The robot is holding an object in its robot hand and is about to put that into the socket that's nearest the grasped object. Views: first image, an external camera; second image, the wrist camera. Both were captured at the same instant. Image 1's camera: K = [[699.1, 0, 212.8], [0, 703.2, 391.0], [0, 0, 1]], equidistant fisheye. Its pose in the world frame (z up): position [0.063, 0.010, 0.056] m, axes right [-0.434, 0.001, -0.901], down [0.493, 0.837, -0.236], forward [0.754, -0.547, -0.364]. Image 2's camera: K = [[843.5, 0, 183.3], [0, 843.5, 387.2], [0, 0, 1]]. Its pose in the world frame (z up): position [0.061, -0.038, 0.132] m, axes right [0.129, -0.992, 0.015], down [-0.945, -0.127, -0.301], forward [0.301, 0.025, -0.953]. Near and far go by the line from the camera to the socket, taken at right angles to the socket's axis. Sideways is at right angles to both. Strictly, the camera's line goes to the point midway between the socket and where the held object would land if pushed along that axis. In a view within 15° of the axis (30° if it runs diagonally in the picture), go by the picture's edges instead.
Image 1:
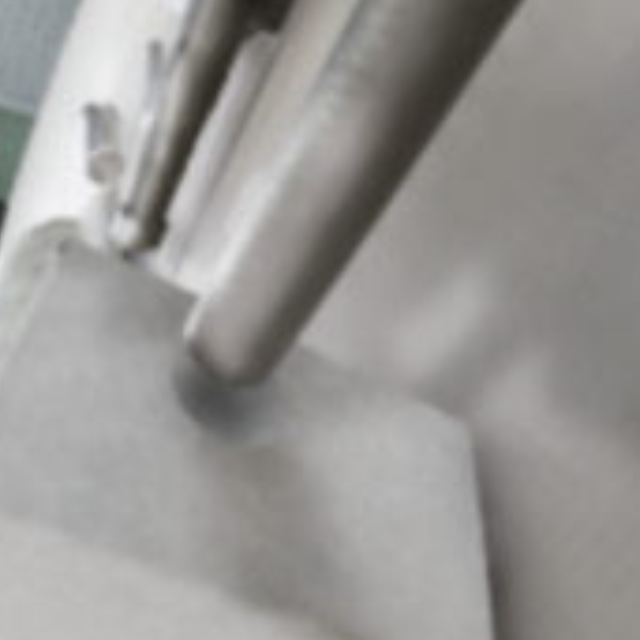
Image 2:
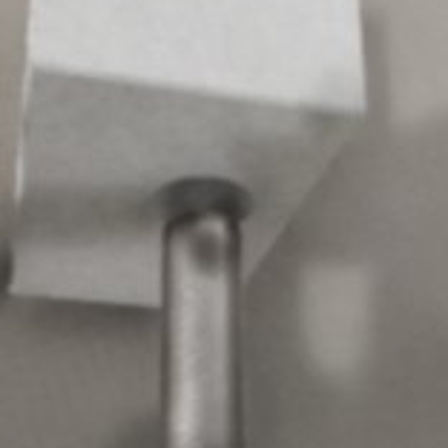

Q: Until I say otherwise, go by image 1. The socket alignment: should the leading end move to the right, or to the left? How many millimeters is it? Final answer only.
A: 2.8 mm right
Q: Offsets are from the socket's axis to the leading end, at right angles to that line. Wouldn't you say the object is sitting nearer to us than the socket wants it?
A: Yes
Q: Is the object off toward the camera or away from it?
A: toward
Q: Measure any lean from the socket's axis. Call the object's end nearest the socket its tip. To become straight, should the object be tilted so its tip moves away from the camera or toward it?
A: It should be tilted so its tip moves toward the camera.
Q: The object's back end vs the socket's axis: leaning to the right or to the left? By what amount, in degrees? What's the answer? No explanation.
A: 3° left
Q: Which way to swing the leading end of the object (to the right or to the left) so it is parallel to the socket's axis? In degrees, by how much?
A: 3° left
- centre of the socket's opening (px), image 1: [231, 390]
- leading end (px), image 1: [228, 352]
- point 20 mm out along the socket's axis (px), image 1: [323, 267]
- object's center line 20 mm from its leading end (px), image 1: [313, 210]
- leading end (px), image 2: [201, 229]
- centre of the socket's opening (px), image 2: [201, 205]
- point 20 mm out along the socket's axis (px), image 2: [202, 336]
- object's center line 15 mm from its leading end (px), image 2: [202, 329]
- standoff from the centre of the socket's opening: 5.6 mm
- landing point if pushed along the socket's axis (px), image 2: [201, 193]
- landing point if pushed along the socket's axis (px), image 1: [206, 384]
